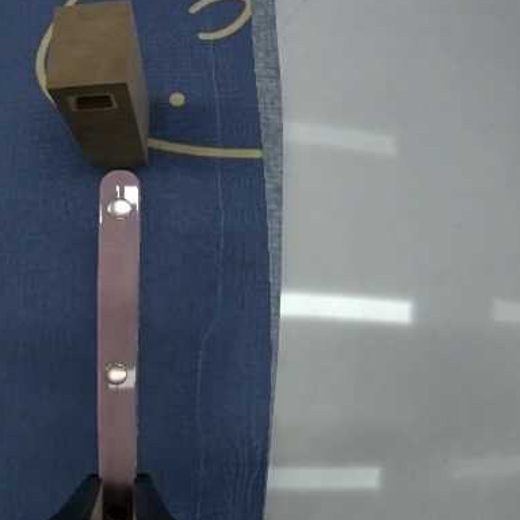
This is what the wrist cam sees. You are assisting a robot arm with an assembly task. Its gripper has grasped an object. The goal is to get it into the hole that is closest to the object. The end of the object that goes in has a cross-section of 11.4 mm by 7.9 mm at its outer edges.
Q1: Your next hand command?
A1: Tilt the object's rear end 7 deg toward the viewer, pivoting on its leading end. Turn it 5 deg anticlockwise, as seen from its rear end. Shift the object 9 mm to the left and 3 mm away from the viewer. Then guide it straight in.
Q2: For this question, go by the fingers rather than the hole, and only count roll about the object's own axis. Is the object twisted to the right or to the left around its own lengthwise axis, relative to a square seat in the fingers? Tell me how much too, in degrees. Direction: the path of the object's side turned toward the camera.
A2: 1 deg left
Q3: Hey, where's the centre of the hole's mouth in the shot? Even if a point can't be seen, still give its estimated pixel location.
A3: (92, 102)
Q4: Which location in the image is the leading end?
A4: (120, 172)
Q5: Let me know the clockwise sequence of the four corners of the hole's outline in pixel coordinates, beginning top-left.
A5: (69, 97), (109, 94), (113, 107), (75, 110)
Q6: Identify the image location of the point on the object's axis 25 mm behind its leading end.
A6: (119, 257)
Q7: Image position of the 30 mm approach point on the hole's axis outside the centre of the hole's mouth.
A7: (87, 190)
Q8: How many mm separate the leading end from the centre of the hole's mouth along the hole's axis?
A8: 25 mm
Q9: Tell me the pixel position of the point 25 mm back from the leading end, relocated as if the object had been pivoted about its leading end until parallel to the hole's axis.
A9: (118, 256)
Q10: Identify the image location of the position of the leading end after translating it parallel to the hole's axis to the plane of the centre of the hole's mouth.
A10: (123, 98)
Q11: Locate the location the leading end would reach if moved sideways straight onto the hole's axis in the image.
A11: (88, 175)
